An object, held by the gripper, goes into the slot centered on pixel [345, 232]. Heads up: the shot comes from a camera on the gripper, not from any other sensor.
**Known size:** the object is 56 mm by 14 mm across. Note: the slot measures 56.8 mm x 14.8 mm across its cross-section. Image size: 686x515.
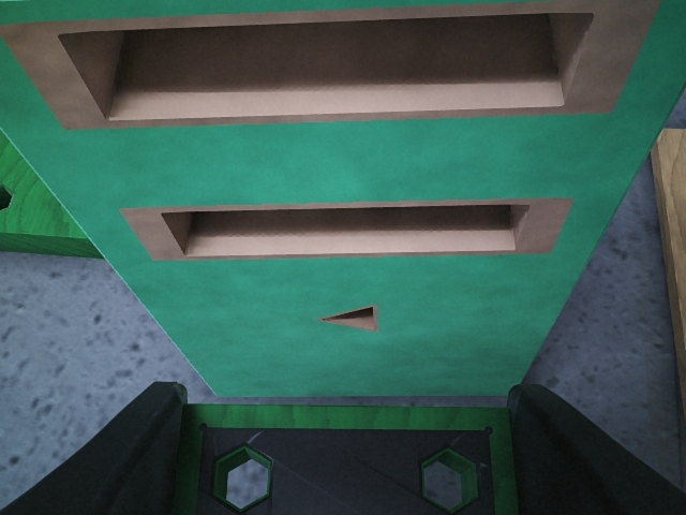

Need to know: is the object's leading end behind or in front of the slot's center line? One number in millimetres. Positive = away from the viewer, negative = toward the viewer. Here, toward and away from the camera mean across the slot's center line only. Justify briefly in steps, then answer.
Leading end at (345, 413), slot at (345, 232)
Gap along the axis ≈ 23.1 mm
Pushed straight in, it lands at (346, 295)
Its miss has a component of 63.3 px away from the viewer
Scale that way ≈ 2.51 px/mm
Offset = 63.3 / 2.51 = 25.2 mm
Answer: +25.2
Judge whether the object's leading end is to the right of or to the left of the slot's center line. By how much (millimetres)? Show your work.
Leading end at (345, 413), slot at (345, 232)
Gap along the axis ≈ 23.1 mm
Pushed straight in, it lands at (346, 295)
Its miss has a component of 2.6 px to the right
Scale that way ≈ 5.59 px/mm
Offset = 2.6 / 5.59 = 0.5 mm
Answer: Right, 0.5 mm
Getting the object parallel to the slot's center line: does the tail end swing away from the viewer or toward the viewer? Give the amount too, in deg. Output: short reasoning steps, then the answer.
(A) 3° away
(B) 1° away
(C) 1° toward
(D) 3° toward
If it were straight, the object would be seen about 75° from end-on
It's seen about 78° from end-on
Its tail end leans 78 - 75 = 3° away from the viewer, so its leading end points toward the viewer
Answer: D
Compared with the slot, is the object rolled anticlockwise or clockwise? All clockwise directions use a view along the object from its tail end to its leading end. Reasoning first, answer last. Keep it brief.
Across its leading end, its midline runs from (189, 411) to (501, 415)
Matched to the slot, that would run from (192, 414) to (503, 412)
So it's rolled about 5° clockwise
Answer: Clockwise
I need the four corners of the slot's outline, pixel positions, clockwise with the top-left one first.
(159, 212), (530, 203), (515, 250), (185, 256)
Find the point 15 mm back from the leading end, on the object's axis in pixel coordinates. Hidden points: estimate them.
(345, 501)
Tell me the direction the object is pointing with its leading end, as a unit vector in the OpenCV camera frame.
[0.01, -0.91, 0.41]
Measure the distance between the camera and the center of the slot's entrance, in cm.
11.1 cm
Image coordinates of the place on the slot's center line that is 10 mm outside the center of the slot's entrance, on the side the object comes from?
(344, 288)
